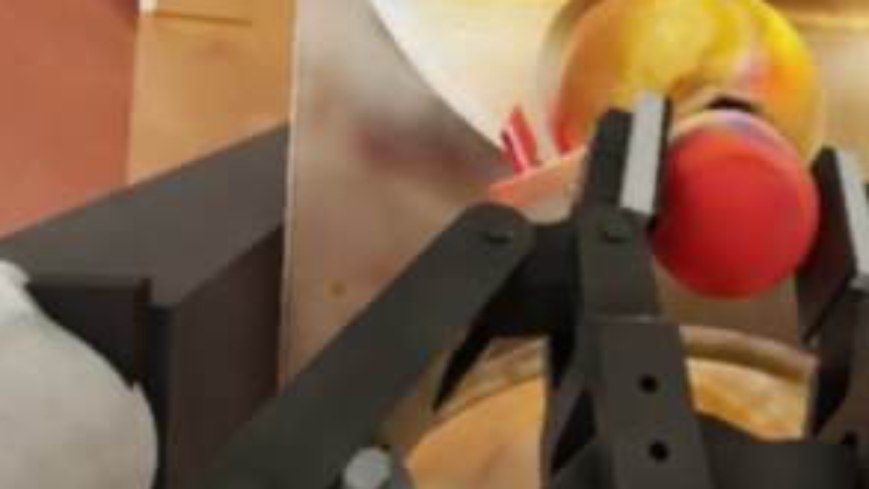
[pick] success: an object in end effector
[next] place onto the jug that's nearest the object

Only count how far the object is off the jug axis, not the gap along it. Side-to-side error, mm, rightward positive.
-9.8 mm
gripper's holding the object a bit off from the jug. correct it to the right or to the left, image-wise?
to the right
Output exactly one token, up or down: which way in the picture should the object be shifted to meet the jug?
up
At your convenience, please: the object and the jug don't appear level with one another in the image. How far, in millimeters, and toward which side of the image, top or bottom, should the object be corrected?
Toward the top, 2.6 mm
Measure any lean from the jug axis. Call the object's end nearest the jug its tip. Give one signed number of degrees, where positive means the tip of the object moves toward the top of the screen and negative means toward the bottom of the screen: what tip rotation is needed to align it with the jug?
-7
